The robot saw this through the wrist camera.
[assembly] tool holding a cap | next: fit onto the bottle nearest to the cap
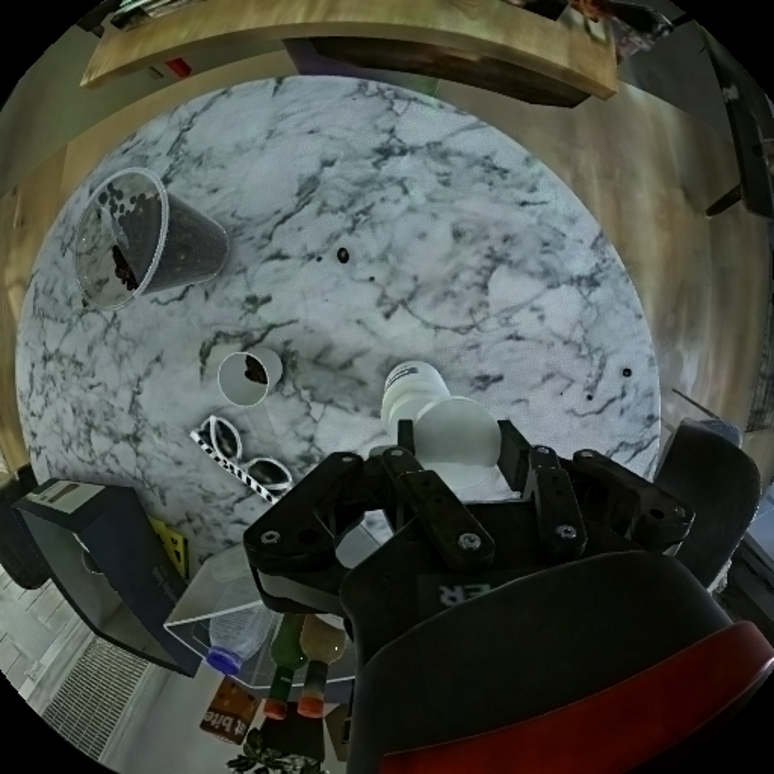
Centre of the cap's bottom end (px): (452, 439)
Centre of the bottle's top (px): (421, 428)
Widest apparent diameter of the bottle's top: 65 px
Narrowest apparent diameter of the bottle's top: 59 px
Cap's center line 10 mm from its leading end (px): (455, 444)
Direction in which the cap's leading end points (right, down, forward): [0.03, -0.09, 1.00]
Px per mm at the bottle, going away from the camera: 1.5
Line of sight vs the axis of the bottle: 23°
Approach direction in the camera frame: [0.03, -0.27, 0.96]
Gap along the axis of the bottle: 34.7 mm
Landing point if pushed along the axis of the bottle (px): (443, 416)
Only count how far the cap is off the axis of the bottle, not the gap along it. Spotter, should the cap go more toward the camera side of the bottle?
No
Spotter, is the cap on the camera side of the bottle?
Yes
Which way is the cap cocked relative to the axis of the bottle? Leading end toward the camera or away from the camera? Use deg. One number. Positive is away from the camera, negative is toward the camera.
10
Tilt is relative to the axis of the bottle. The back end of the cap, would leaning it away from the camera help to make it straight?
Yes
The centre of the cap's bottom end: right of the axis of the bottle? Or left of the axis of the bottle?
Right
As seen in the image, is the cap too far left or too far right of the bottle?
Too far right
